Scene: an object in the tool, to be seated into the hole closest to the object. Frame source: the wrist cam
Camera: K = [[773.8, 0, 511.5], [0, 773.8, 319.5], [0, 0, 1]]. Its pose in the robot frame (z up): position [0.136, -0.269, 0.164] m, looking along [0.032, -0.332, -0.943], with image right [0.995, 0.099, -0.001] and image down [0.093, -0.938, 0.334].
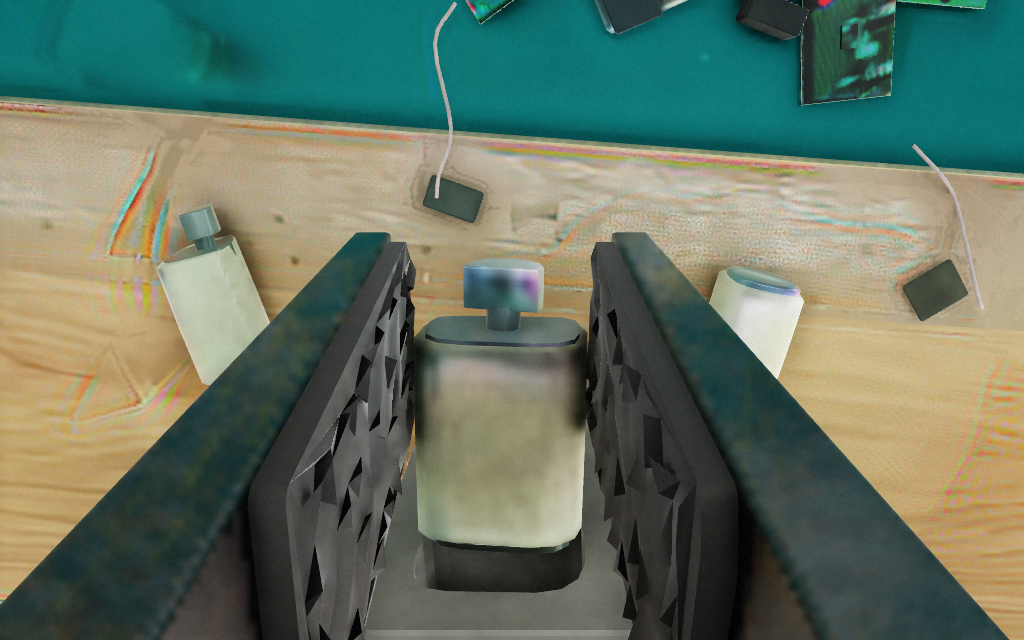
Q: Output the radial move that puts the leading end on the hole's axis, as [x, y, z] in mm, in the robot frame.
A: [-0.2, 0.0, 0.2]
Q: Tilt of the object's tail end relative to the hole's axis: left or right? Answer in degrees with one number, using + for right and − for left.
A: 4
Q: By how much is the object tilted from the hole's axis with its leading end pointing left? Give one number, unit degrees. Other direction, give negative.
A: 4
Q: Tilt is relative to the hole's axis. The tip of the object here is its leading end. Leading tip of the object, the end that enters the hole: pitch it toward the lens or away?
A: Away
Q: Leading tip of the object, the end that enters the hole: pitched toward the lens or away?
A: Toward the lens
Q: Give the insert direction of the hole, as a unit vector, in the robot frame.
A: [0.15, -0.99, 0.00]
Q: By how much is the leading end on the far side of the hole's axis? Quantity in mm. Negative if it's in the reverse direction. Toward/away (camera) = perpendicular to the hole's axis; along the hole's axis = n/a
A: 0.2
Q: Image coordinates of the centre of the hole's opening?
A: (500, 555)
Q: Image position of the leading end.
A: (500, 530)
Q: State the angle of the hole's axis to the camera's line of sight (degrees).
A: 54°
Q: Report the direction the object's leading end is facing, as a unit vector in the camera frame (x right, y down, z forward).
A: [-0.01, 0.97, 0.26]
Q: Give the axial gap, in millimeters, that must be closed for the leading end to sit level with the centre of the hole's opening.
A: 3.5 mm
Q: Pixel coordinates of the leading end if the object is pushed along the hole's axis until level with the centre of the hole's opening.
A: (502, 554)
